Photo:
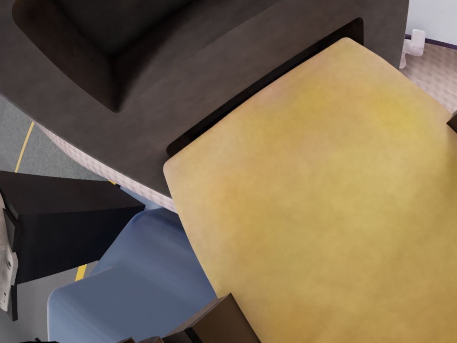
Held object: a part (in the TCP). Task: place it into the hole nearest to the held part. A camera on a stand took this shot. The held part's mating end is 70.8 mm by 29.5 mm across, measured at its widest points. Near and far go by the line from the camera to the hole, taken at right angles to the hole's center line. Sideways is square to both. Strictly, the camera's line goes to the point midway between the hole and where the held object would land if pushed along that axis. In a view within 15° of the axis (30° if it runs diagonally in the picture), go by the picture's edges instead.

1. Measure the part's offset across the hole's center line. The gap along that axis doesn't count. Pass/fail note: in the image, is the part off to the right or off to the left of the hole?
Off to the left
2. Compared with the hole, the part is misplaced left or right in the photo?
Left
